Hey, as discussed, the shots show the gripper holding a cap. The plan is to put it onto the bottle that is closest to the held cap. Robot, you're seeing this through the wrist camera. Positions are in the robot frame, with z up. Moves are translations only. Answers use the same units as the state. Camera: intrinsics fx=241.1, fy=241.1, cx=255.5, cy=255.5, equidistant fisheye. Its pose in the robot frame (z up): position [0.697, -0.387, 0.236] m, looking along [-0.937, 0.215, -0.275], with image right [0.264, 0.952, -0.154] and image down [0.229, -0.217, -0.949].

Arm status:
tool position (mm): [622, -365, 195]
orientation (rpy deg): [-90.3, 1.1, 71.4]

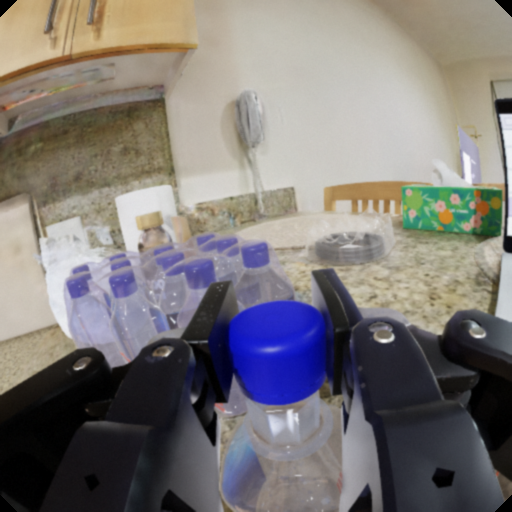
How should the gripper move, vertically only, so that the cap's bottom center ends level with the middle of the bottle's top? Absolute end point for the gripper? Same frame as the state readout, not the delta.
[622, -365, 192]
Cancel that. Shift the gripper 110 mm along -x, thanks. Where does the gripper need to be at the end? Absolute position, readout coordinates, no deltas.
[512, -365, 195]
